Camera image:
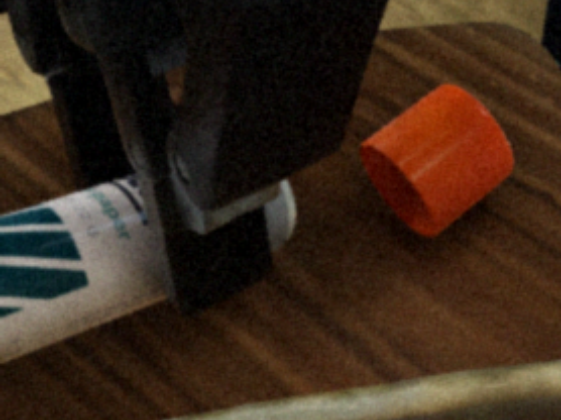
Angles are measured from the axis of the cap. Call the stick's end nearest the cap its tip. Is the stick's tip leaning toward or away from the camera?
It's leaning away from the camera.

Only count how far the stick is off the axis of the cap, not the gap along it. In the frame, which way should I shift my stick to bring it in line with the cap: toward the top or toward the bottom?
bottom

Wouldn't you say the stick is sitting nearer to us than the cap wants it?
No

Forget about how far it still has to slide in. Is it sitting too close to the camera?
No

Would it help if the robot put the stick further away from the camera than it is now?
No

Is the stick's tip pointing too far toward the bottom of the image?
Yes

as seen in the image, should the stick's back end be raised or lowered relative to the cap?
it should be lowered.
